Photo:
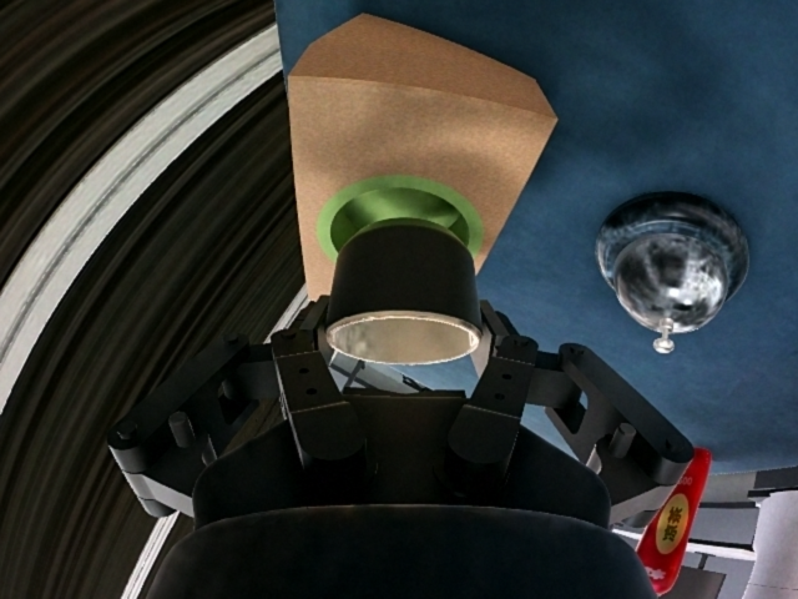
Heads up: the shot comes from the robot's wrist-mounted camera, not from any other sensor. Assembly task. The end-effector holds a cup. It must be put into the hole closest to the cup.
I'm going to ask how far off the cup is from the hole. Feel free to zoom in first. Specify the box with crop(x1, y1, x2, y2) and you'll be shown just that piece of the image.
crop(270, 80, 540, 350)
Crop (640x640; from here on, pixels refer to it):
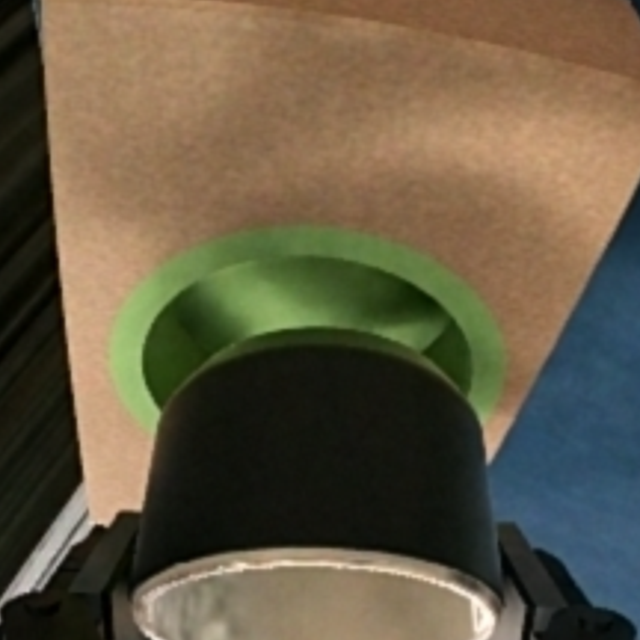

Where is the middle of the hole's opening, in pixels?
(306, 379)

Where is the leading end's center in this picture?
(320, 406)

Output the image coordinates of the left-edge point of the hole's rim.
(142, 375)

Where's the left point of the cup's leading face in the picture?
(185, 403)

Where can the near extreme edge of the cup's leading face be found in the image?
(325, 322)

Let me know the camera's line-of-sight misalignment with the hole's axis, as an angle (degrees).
50

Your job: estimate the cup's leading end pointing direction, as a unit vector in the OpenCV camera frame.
[0.03, -0.90, 0.43]

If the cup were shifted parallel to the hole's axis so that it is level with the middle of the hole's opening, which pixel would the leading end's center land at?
(321, 378)

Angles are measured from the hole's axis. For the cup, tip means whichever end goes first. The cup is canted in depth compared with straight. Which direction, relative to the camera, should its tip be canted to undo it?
Away from the camera

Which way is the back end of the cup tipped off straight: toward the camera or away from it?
The back end is tipped away from the camera.

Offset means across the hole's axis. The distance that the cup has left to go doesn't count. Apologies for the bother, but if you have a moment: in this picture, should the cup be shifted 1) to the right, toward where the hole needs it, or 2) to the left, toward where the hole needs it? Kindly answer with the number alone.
2

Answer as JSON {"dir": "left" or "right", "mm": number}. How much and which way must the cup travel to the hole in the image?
{"dir": "left", "mm": 2.7}

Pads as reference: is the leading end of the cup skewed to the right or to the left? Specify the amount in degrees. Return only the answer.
0 deg
